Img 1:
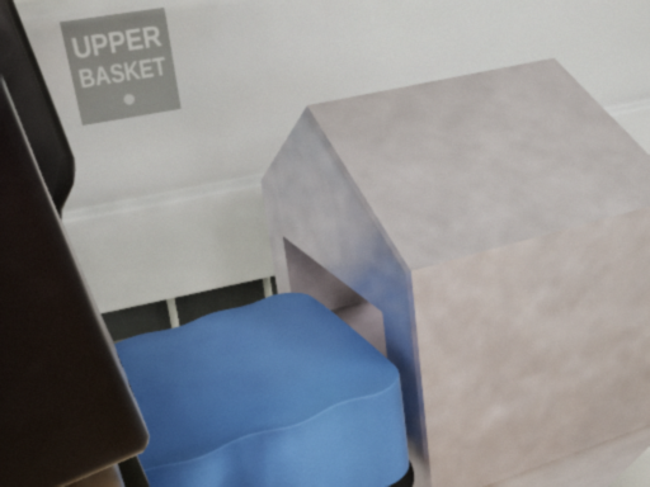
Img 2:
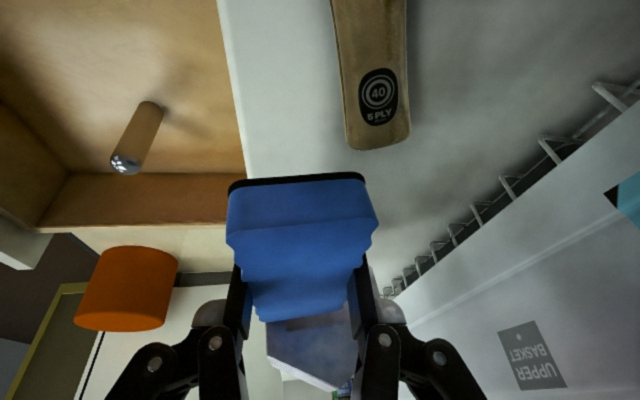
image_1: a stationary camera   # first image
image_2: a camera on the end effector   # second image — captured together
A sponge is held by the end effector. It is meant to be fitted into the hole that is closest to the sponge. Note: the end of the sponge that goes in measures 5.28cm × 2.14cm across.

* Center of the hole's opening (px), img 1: (332, 317)
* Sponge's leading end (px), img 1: (358, 374)
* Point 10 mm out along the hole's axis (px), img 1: (287, 330)
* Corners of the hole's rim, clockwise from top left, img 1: (282, 235), (382, 311), (394, 419), (295, 321)
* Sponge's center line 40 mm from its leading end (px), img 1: (158, 443)
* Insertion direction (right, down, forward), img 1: [0.92, -0.23, 0.32]
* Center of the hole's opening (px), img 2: (325, 306)
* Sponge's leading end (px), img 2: (300, 300)
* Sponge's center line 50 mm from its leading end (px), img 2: (301, 267)
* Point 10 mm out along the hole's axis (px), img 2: (326, 302)
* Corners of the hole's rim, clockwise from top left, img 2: (282, 295), (360, 285), (368, 318), (285, 332)
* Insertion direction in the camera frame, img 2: [-0.08, 0.60, 0.80]
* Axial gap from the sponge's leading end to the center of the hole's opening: 2 mm
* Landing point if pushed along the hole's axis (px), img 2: (300, 300)
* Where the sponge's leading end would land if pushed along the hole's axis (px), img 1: (365, 372)
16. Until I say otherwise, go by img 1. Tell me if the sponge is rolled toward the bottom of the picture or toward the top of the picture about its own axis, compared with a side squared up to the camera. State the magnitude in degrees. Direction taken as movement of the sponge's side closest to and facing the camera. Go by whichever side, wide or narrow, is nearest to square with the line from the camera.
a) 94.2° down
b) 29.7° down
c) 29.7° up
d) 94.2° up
b
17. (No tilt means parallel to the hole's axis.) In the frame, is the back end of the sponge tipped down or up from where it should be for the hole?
down
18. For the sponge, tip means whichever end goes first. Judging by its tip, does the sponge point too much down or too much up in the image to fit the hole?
up
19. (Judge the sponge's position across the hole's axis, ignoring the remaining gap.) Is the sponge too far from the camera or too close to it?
Too close to the camera, by 11 mm.
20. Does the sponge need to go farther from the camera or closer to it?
Farther from the camera, by 11 mm.
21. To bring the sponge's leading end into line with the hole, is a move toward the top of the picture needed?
Yes
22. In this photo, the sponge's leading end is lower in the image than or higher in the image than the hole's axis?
Lower
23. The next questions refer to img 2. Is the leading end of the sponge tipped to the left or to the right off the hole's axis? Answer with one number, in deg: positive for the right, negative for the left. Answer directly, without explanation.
1.2
